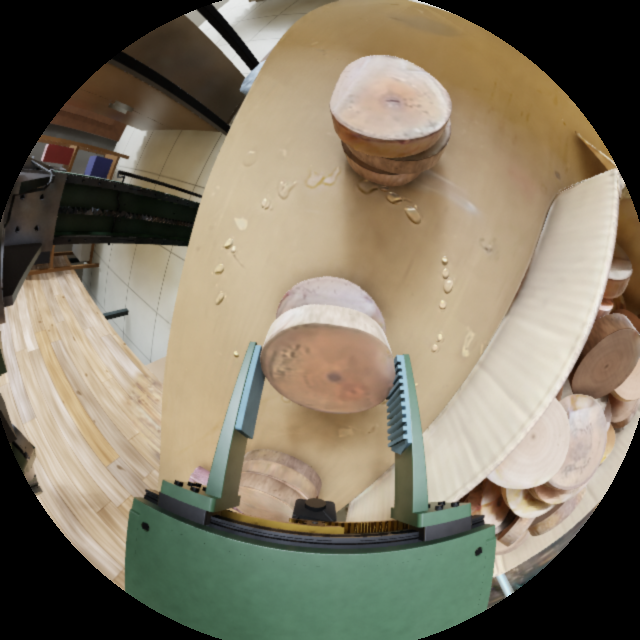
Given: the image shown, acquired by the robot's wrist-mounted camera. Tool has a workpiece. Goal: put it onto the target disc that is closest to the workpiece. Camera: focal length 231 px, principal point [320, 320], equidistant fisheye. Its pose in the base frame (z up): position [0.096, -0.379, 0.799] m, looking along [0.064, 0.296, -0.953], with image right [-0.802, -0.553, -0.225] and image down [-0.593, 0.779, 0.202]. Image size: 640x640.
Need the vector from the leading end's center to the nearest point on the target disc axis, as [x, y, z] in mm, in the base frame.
[8.2, -7.2, 0.0]
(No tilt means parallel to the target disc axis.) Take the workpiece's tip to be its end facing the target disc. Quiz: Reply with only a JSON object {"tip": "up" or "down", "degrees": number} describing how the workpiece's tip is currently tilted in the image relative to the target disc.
{"tip": "up", "degrees": 17.6}
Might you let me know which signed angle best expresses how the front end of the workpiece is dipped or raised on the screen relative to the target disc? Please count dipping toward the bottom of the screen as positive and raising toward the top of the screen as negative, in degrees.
-17.6°
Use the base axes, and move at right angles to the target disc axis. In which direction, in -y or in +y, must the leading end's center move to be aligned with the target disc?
-y
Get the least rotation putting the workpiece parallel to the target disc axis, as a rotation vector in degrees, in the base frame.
[10, 16, 0]
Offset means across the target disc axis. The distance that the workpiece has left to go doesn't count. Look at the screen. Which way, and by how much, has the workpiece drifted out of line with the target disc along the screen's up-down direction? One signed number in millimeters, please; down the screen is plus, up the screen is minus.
+10.6 mm
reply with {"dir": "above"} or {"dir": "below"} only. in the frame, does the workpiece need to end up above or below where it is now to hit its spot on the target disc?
{"dir": "above"}
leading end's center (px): [328, 355]
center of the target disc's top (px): [327, 332]
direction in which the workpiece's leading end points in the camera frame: [0.09, -0.49, 0.87]
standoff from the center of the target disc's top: 11.8 mm
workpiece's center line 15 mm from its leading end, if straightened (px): [322, 365]
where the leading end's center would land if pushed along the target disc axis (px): [331, 349]
